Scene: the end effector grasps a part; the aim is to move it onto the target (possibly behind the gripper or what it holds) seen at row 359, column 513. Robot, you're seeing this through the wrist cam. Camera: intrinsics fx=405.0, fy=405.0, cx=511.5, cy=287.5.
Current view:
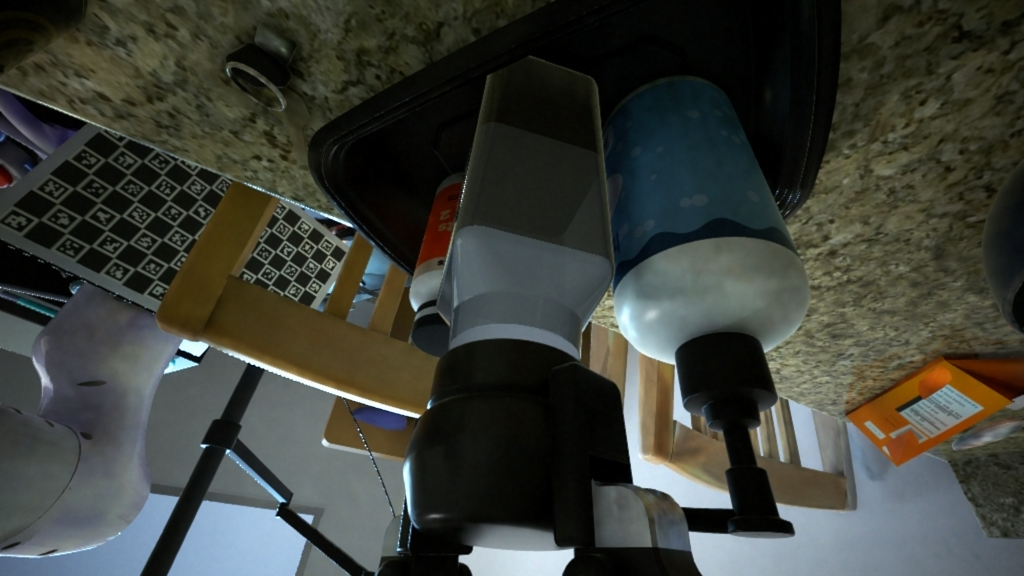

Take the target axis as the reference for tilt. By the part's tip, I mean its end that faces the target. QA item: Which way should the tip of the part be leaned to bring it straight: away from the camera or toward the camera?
The tip should be leaned 4° toward the camera.
